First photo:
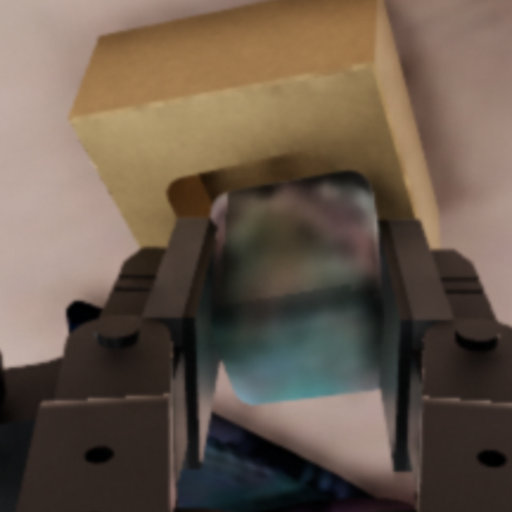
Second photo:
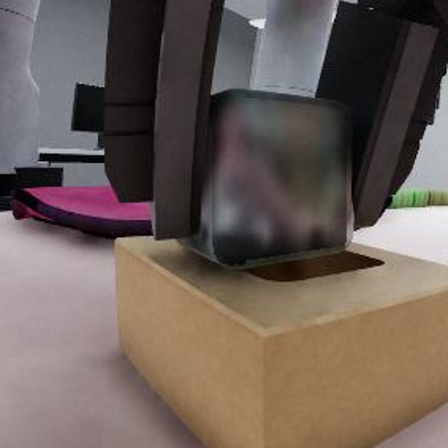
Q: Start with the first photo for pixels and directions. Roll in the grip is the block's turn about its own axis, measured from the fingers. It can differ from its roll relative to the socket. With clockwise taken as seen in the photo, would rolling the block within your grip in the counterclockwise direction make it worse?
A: Yes
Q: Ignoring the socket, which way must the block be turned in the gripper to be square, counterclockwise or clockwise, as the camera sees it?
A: It must be turned clockwise in the gripper.
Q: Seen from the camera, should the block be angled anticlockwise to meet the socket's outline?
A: Yes
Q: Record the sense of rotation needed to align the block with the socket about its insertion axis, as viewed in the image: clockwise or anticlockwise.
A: anticlockwise
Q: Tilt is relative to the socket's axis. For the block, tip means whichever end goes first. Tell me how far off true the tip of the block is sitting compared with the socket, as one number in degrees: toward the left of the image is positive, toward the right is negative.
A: 4°
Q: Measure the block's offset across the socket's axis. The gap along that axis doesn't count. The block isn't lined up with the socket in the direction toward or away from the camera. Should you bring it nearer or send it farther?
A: Farther
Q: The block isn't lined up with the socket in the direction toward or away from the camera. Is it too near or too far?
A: Too near
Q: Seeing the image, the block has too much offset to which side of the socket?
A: The right
